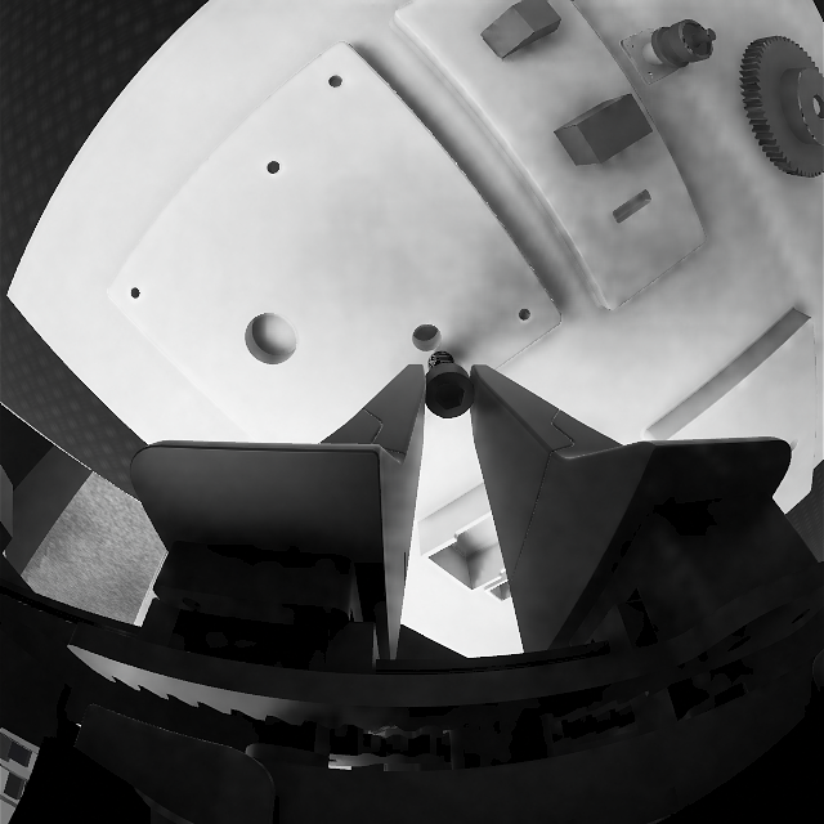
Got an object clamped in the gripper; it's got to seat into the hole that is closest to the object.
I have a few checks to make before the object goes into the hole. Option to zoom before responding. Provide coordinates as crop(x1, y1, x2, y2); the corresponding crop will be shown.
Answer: crop(370, 300, 510, 440)
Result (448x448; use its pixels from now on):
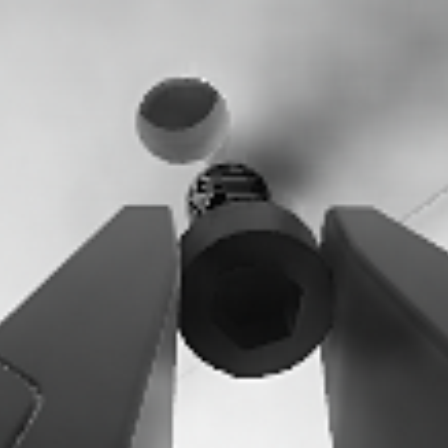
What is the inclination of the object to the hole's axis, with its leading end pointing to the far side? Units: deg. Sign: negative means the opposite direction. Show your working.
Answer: If it were straight, the object would be seen about 25° from end-on
It's seen about 18° from end-on
Its tail end leans 25 - 18 = 7° to the near side, so its leading end points to the far side
So: 7
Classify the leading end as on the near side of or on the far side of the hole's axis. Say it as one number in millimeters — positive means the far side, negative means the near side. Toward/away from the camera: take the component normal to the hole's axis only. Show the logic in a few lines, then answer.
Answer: Leading end at [227, 201], hole at [183, 121]
Gap along the axis ≈ 1.8 mm
Pushed straight in, it lands at [225, 193]
Its miss has a component of 81.6 px to the far side
Scale that way ≈ 9.37 px/mm
Offset = 81.6 / 9.37 = 8.7 mm
So: 8.7
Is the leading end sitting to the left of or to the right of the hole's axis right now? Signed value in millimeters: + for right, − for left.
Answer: 2.0
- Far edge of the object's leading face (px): [238, 239]
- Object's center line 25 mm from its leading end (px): [252, 292]
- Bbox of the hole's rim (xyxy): [138, 77, 228, 163]
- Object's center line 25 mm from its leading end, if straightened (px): [264, 323]
